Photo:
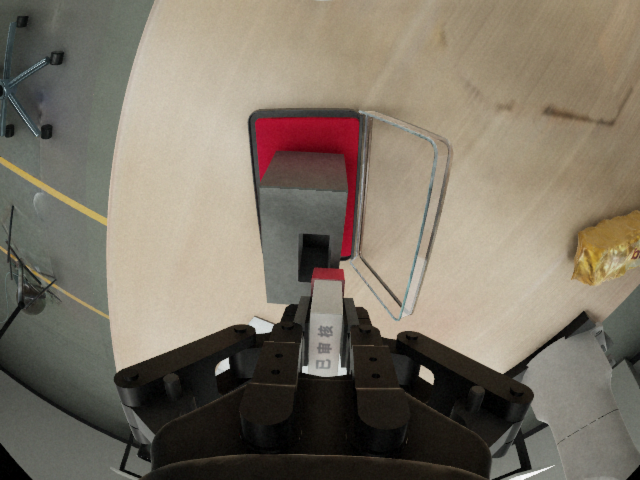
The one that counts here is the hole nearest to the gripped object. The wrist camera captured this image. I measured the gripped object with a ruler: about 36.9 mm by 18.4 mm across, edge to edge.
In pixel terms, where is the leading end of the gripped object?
(327, 296)

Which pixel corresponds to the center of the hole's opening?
(314, 260)

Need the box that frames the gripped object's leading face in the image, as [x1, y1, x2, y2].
[311, 267, 343, 323]

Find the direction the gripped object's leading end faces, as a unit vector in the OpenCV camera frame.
[0.04, -0.18, 0.98]

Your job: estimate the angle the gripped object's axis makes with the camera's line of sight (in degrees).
21

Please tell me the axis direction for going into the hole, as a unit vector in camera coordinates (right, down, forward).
[0.03, -0.58, 0.82]

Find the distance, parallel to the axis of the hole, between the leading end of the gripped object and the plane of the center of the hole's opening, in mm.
10.3 mm

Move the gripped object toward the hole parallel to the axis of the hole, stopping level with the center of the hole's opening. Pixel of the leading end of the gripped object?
(327, 284)

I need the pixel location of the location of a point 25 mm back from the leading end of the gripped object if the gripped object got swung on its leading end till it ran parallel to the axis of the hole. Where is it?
(326, 327)

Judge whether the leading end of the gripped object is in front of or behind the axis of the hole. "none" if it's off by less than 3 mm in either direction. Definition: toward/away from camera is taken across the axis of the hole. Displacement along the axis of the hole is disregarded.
behind

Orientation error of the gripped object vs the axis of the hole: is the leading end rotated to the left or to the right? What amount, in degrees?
1° right

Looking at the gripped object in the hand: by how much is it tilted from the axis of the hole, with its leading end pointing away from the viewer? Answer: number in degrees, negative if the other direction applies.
25

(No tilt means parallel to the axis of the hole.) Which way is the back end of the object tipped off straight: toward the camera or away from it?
The back end is tipped toward the camera.
